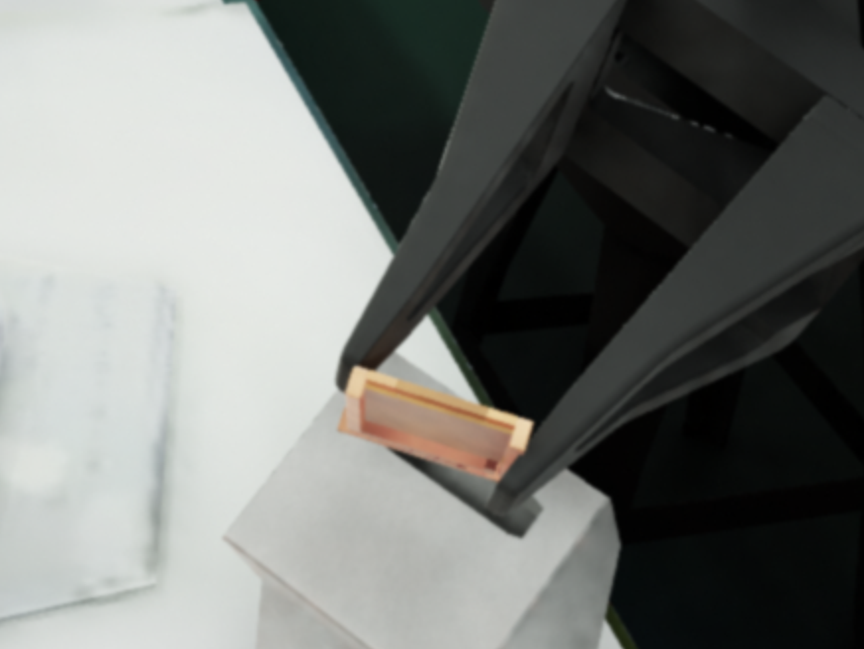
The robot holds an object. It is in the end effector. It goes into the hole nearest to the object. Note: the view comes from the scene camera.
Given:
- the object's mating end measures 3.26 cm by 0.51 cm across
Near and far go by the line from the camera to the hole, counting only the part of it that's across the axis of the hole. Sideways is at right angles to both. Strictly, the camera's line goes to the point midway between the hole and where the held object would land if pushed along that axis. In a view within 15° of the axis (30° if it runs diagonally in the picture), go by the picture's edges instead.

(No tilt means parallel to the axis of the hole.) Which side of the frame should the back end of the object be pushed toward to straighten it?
Left
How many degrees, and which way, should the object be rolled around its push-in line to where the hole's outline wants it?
20° clockwise.
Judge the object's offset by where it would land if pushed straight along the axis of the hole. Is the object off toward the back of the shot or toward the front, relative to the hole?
Toward the front
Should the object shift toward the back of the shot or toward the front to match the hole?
Toward the back
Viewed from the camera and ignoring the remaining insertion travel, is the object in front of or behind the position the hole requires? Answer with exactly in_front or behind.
in_front
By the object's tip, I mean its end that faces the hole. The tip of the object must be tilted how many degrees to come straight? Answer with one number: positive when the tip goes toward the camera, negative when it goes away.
+11°
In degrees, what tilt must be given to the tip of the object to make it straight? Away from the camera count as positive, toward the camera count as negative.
-11°
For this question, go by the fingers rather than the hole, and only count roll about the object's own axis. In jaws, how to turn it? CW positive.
+21°
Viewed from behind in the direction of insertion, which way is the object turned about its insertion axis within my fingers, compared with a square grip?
Anticlockwise
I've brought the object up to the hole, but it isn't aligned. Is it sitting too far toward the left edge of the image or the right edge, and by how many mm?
The left edge, 2.0 mm
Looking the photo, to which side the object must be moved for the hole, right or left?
Right
